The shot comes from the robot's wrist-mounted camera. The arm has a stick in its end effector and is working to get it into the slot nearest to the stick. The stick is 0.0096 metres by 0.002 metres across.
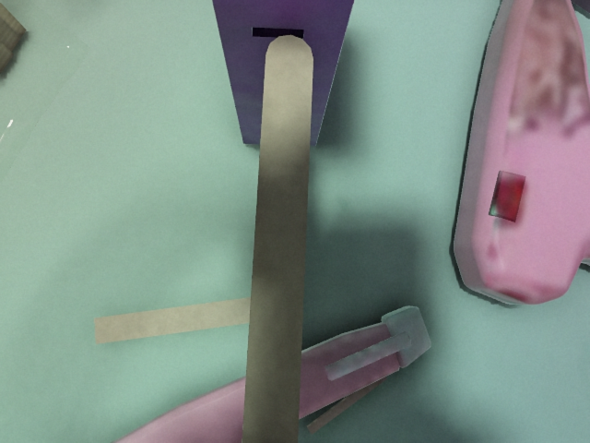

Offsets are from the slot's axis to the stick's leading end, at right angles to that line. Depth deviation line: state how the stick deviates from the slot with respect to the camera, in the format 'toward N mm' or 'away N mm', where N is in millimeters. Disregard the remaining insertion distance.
toward 2 mm
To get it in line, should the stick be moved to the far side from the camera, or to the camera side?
To the far side from the camera, 2 mm.
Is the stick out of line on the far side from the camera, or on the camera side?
On the camera side, 2 mm.
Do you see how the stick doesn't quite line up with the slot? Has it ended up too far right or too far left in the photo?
It's ended up too far right.
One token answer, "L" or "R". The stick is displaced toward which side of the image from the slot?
R
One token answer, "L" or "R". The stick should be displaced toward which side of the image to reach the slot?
L
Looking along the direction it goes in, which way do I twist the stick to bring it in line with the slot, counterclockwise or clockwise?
Twist it 5° counterclockwise.
